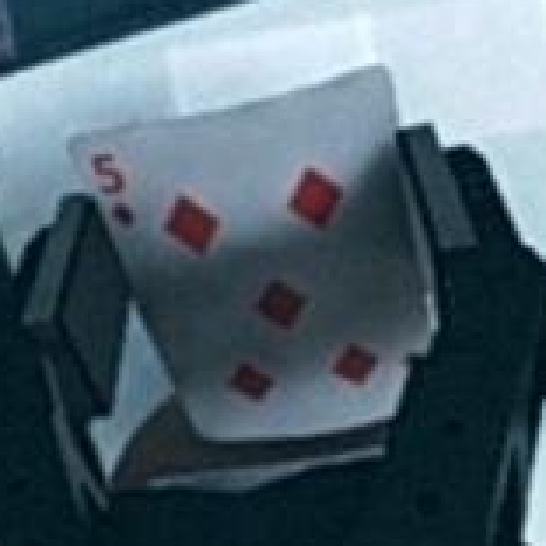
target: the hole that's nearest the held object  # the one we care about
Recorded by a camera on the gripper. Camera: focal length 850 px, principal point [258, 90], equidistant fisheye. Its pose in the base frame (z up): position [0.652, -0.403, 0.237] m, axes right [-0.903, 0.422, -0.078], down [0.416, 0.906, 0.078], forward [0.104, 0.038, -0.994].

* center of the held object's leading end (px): [320, 428]
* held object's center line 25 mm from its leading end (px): [299, 358]
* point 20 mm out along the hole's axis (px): [276, 422]
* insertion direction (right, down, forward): [0.23, 0.87, 0.43]
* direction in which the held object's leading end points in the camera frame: [0.22, 0.84, 0.49]
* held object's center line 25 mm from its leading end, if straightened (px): [298, 352]
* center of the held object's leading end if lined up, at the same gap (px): [288, 458]
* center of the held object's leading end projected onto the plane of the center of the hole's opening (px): [326, 448]
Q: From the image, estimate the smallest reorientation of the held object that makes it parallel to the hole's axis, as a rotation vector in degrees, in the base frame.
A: [4, -1, 0]
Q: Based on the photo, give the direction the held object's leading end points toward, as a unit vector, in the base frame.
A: [0.20, 0.87, -0.44]
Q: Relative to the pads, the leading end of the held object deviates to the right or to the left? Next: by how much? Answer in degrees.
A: 0°
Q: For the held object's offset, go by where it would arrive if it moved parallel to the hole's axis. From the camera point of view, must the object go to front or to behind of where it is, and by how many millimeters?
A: To front, 6 mm
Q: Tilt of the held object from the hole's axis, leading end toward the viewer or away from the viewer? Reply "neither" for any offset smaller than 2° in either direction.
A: away
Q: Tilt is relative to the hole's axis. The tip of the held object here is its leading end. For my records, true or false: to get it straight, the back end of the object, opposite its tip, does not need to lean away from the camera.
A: False
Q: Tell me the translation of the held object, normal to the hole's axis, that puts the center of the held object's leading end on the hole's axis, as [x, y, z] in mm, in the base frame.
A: [8.0, 1.0, 6.5]
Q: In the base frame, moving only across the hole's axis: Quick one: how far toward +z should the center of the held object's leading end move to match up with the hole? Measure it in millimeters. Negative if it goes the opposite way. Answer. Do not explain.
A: 7
